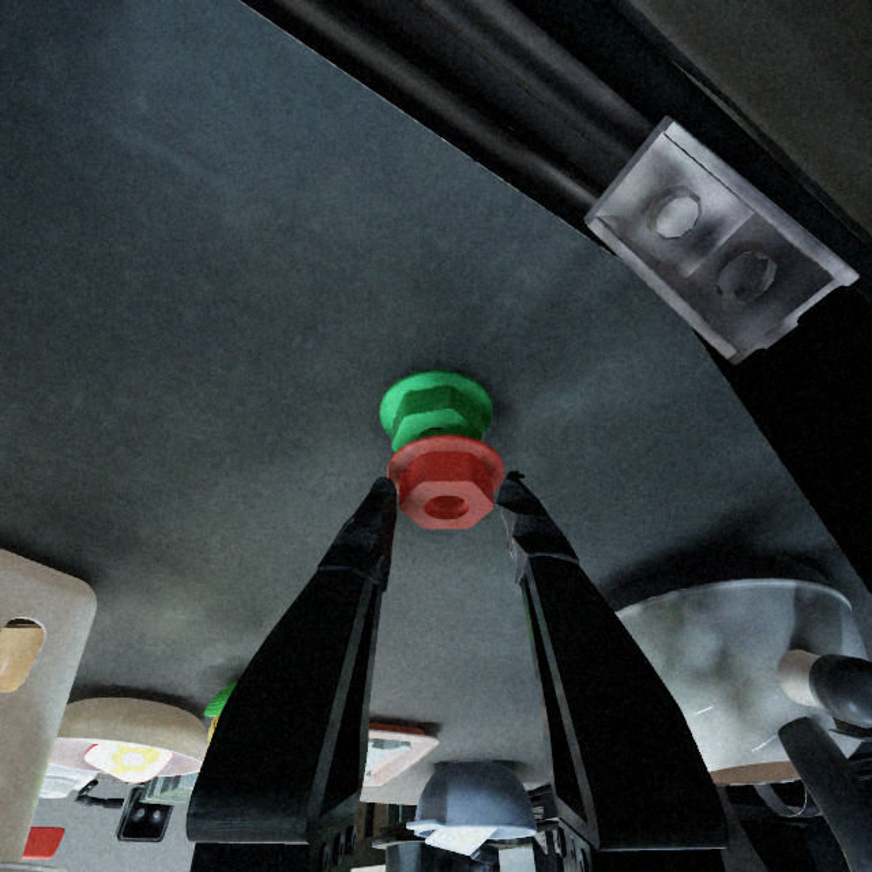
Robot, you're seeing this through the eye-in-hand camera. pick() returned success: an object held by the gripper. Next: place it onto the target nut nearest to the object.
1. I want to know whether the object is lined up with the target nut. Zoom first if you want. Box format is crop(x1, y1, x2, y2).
crop(330, 350, 540, 560)
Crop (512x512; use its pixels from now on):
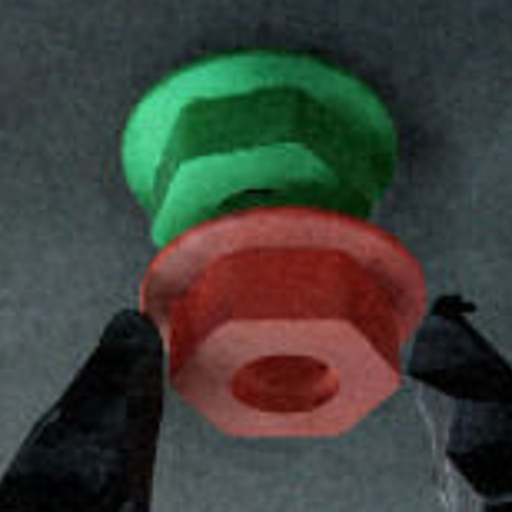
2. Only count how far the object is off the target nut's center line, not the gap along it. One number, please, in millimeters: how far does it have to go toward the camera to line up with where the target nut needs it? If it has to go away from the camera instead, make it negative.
+8.7 mm
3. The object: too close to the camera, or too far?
Too far
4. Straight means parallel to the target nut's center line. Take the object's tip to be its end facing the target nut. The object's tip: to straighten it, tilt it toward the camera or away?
Away, by 3°.
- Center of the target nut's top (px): [261, 225]
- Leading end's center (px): [283, 295]
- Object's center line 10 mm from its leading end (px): [284, 364]
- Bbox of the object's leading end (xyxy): [140, 201, 426, 373]
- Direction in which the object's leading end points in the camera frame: [-0.01, -0.75, 0.66]
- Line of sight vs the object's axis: 53 deg
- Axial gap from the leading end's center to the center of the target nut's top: 3.5 mm
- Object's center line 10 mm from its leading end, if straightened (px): [285, 361]
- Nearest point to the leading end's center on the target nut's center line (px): [262, 247]
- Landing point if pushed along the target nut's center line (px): [282, 274]
